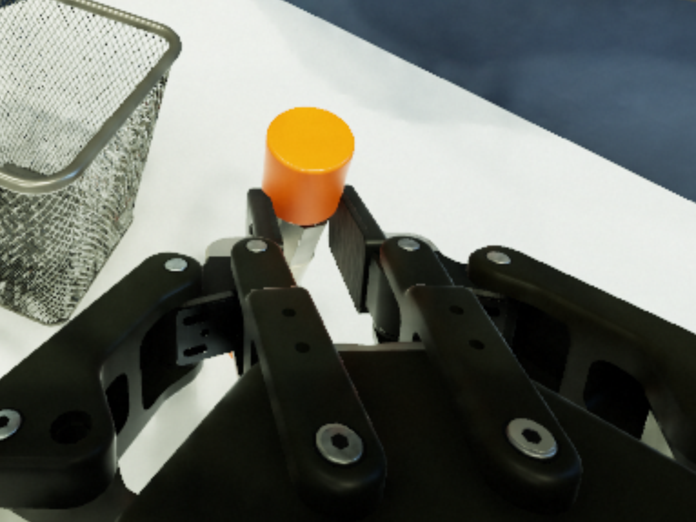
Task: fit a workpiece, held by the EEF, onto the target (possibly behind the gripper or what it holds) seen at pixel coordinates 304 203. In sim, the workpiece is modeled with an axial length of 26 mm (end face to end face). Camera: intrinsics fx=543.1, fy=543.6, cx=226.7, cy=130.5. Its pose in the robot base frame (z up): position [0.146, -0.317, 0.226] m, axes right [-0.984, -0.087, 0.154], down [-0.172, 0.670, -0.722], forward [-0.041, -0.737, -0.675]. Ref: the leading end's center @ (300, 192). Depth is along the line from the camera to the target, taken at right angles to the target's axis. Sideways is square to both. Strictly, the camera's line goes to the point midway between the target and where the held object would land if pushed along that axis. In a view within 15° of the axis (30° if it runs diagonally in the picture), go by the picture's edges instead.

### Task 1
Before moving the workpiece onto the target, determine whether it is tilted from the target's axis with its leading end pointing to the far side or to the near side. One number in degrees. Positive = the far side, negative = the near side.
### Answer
8
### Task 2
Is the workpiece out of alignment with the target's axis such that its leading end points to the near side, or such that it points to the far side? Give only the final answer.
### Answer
Far side
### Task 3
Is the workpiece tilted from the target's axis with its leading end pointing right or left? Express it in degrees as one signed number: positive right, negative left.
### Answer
6
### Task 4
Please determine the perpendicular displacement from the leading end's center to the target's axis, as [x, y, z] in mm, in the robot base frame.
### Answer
[-2.4, 0.0, 0.0]
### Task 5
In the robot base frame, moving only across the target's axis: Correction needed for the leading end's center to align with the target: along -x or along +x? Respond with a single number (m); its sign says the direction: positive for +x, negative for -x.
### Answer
-0.0024
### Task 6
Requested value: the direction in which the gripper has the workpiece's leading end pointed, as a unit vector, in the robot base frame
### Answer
[-0.14, -0.11, -0.98]
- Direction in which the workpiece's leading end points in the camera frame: [0.00, 0.66, 0.75]
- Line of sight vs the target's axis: 43°
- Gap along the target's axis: 0.0049 m
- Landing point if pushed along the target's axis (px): (296, 202)
